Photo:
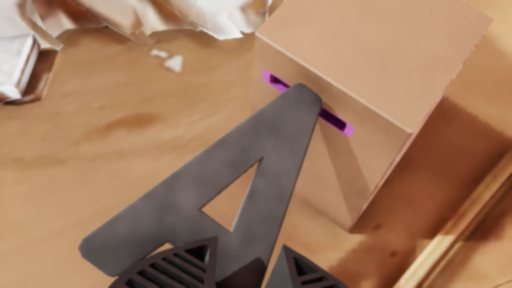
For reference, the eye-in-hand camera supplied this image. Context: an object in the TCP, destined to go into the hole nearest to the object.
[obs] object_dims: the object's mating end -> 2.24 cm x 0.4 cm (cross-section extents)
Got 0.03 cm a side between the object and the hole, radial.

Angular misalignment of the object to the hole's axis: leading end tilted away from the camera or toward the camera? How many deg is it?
toward, 4°
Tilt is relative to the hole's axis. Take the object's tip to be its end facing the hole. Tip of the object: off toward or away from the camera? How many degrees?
Toward, 4°
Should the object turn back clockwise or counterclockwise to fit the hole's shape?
counterclockwise
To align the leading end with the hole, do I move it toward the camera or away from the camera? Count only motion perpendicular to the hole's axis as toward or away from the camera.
away
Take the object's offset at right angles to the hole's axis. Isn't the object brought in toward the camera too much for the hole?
Yes
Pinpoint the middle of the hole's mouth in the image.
(306, 102)
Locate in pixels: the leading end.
(309, 92)
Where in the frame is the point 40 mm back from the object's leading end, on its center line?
(207, 232)
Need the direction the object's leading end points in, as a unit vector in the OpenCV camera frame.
[0.57, -0.76, 0.31]
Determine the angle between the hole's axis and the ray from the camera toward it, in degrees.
62°
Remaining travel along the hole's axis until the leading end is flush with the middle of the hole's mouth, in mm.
2.2 mm
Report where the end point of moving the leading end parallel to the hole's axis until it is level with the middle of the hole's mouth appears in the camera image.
(315, 85)
